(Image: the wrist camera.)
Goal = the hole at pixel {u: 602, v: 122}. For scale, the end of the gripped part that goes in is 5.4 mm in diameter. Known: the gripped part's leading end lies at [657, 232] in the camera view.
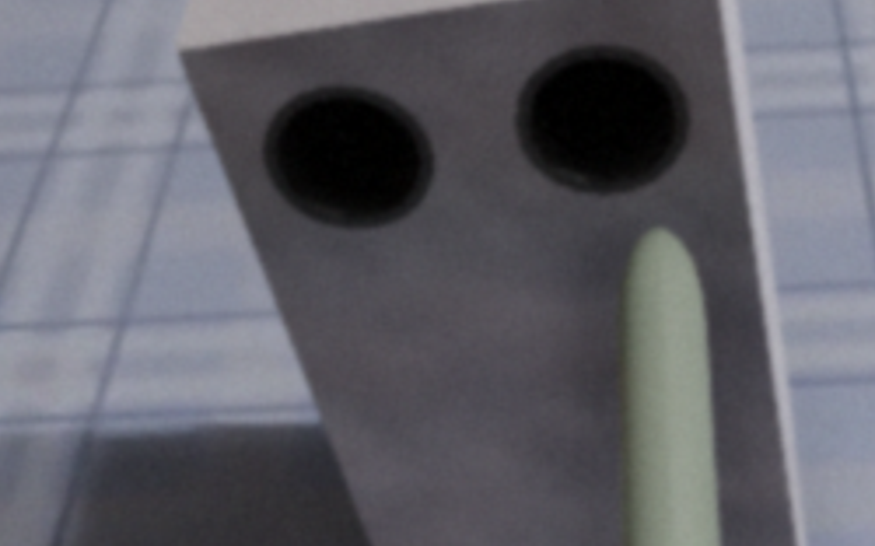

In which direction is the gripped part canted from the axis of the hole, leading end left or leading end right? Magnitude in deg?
left, 0.7°
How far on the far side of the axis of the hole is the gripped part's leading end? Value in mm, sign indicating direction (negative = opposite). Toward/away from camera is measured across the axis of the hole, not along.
6.9
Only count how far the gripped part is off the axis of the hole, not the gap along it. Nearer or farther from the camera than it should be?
farther
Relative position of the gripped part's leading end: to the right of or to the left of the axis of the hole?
right
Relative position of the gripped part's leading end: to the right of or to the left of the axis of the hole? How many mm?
right, 3.2 mm
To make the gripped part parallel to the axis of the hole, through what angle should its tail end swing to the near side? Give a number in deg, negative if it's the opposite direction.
13.6
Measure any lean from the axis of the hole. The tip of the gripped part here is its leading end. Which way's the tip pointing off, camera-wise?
Toward the camera.
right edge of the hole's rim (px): [675, 121]
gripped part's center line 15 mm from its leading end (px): [666, 437]
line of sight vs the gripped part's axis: 50.2°
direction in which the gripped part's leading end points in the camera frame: [-0.02, -0.86, 0.51]
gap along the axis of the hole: 1.6 mm
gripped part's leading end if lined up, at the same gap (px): [602, 137]
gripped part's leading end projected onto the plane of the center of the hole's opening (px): [657, 217]
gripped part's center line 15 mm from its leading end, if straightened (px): [663, 395]
